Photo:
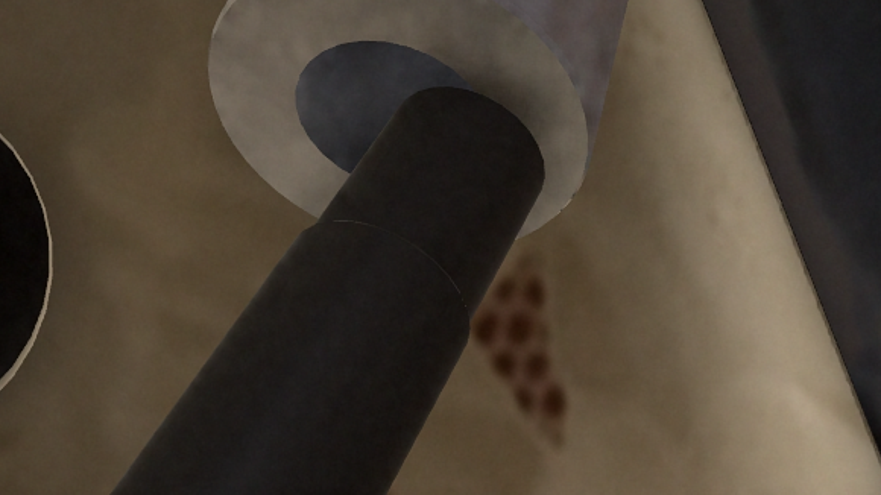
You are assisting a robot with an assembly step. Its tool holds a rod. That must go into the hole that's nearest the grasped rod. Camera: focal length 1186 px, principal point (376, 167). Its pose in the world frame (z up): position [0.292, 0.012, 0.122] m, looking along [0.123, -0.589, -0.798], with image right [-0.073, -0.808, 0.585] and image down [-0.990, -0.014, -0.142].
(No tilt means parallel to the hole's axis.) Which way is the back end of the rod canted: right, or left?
It's canted left.

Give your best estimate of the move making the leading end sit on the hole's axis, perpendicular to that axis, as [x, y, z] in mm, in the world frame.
[1.0, 3.9, -6.2]

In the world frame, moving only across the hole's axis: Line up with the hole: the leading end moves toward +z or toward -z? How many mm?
-z, 6 mm

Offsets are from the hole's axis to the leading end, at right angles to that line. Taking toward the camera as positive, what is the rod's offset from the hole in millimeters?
3 mm

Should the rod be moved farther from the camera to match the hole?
Yes

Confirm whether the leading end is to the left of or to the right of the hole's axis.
Right

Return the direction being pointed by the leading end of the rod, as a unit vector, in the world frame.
[0.66, -0.73, -0.18]

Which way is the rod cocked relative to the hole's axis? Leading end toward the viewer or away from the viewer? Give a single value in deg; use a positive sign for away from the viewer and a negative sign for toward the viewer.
0.8

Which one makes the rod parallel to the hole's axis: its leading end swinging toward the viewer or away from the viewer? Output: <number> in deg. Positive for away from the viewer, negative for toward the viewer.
-0.8

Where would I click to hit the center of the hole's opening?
(391, 121)

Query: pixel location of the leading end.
(469, 149)

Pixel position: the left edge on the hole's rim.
(296, 85)

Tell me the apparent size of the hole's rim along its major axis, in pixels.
204 px

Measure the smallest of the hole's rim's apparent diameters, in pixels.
141 px

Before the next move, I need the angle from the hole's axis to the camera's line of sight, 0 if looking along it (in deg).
46.4°

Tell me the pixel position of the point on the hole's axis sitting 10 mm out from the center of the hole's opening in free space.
(356, 209)

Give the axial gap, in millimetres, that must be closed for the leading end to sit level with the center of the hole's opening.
3 mm

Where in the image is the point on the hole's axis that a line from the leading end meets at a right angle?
(381, 147)

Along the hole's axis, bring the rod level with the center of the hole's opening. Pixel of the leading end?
(478, 122)
